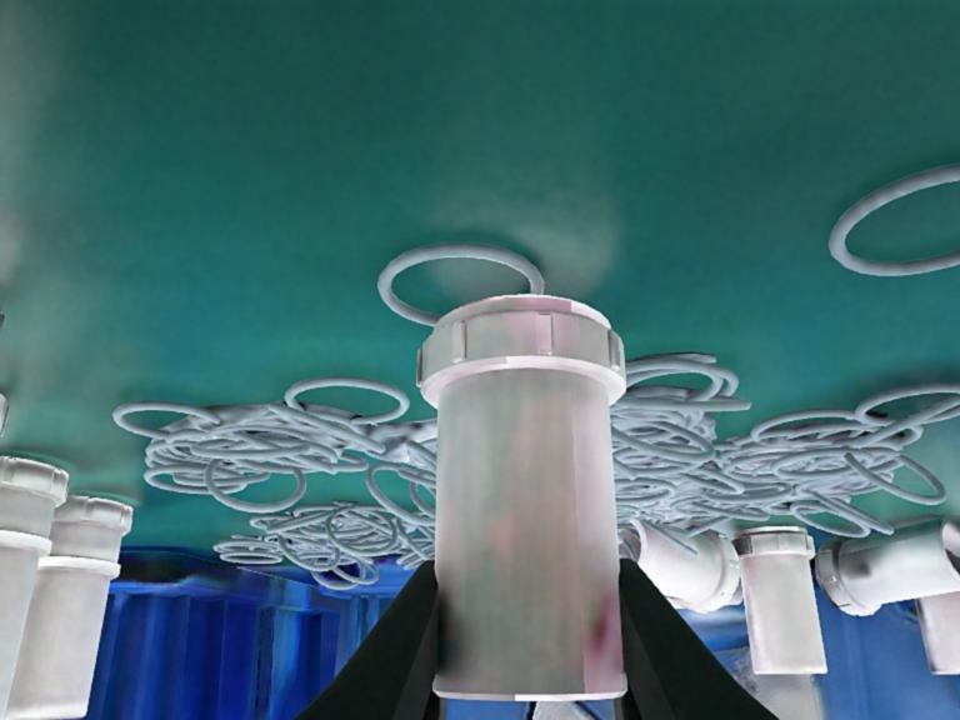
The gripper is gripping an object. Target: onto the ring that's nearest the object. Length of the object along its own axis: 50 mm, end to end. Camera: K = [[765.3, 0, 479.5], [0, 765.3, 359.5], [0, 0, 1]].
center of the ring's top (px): (460, 294)
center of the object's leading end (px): (521, 330)
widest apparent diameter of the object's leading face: 178 px
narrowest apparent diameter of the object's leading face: 69 px
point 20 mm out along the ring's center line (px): (459, 425)
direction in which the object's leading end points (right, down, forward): [0.00, -0.94, 0.35]
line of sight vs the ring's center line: 62°
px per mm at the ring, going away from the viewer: 3.2
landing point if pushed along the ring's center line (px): (520, 311)

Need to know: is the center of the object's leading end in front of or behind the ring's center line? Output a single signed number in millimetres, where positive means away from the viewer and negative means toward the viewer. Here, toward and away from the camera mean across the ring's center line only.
5.5

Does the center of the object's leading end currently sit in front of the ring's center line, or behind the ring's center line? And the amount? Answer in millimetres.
behind, 5.5 mm

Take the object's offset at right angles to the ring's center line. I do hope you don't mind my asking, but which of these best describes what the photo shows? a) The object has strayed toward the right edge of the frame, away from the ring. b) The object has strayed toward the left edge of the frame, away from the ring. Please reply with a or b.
a

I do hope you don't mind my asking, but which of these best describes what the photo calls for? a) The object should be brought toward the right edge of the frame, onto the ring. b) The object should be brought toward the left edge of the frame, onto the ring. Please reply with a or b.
b

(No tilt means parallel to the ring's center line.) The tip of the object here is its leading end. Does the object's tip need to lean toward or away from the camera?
It needs to lean away from the camera.

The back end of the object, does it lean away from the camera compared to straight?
Yes
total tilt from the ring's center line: 2°
